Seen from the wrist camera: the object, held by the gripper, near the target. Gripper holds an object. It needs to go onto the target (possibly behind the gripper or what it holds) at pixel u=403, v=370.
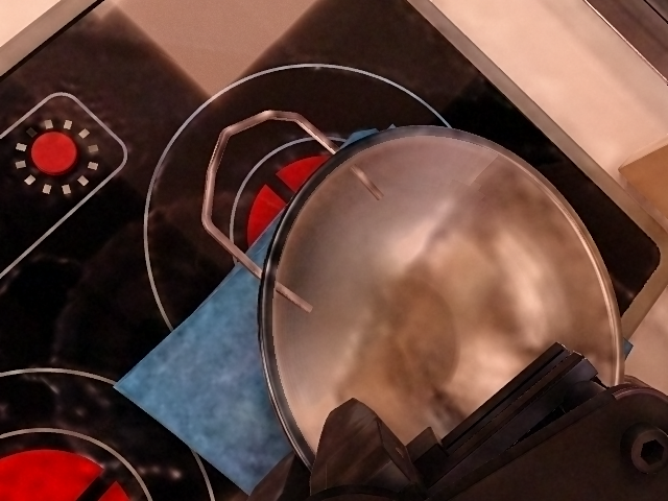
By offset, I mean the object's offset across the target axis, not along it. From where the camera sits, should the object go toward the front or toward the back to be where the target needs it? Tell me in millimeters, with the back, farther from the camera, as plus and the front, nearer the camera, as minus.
+1.8 mm
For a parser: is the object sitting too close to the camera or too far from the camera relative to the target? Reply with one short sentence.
It is too close to the camera.
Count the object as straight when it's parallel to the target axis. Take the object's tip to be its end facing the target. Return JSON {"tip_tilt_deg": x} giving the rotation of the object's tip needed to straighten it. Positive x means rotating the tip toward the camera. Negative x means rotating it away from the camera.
{"tip_tilt_deg": -12}
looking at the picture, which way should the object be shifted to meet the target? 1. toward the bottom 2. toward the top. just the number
1
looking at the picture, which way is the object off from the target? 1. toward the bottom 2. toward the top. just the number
2
